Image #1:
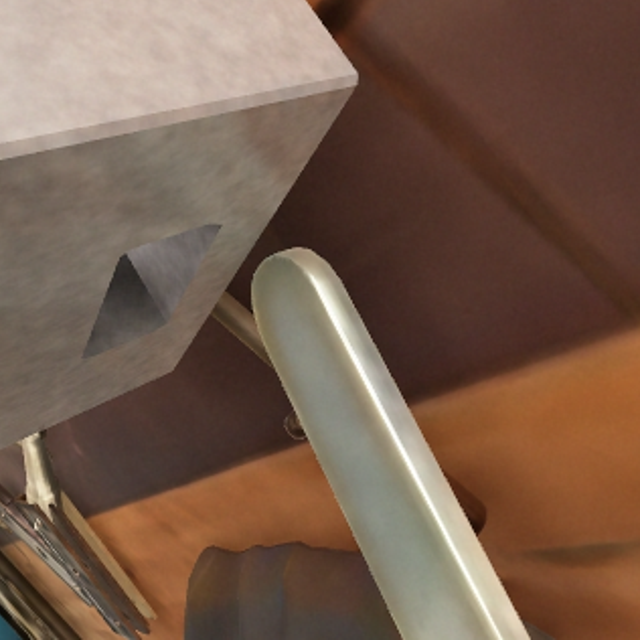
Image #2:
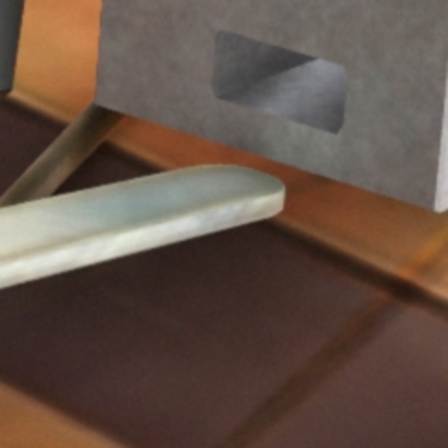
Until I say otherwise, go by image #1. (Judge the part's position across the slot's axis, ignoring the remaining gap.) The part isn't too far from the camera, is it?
Yes, it is.

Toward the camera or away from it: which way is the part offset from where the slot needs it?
Away

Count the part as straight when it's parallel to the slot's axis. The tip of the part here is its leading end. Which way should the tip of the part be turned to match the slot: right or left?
Left

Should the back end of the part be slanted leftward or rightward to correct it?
It should be slanted rightward.

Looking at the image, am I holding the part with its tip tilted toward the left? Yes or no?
No

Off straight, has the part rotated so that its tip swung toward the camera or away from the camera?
Toward the camera

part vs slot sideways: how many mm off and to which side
11.8 mm, right
